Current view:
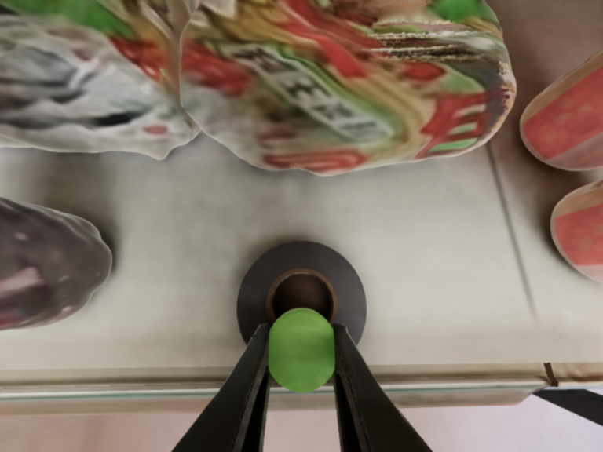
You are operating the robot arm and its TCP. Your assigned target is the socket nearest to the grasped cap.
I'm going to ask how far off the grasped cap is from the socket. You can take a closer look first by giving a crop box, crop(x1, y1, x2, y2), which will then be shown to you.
crop(160, 202, 410, 452)
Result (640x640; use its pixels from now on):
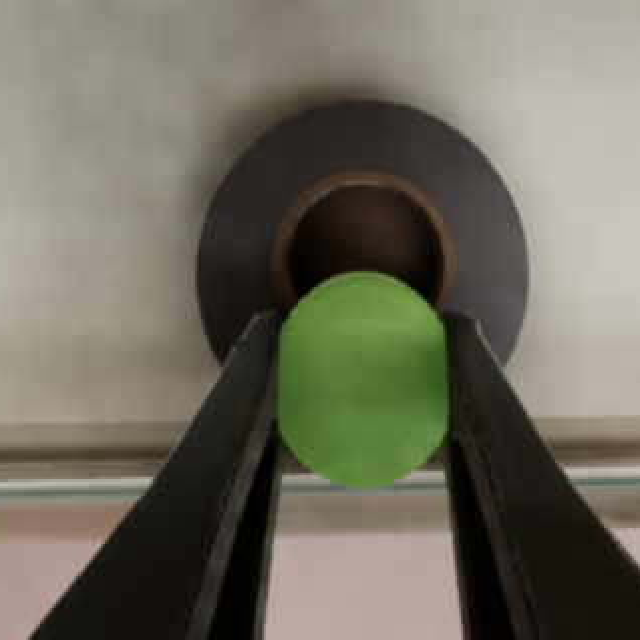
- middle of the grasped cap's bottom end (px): x=362, y=357
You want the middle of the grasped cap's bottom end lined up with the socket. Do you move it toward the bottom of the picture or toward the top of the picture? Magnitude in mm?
16.1 mm up
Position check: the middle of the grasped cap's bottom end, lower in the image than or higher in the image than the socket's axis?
lower
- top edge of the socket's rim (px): x=363, y=179
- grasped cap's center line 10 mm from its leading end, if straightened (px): x=363, y=370
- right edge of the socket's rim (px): x=444, y=262
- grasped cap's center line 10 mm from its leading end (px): x=362, y=367
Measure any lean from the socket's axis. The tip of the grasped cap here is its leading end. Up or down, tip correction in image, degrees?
Up 3°
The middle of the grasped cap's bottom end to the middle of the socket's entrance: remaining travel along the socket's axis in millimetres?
Unclear from nearly end-on: roughly 0 to 9 mm. A side view would settle it.
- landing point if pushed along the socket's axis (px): x=362, y=351
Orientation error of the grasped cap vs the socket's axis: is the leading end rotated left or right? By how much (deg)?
0 degrees
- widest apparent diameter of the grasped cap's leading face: 181 px
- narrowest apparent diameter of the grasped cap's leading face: 162 px
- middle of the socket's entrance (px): x=363, y=262
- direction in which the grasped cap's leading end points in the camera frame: [0.00, 0.32, 0.95]
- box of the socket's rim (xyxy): [281, 180, 444, 350]
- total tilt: 3 degrees
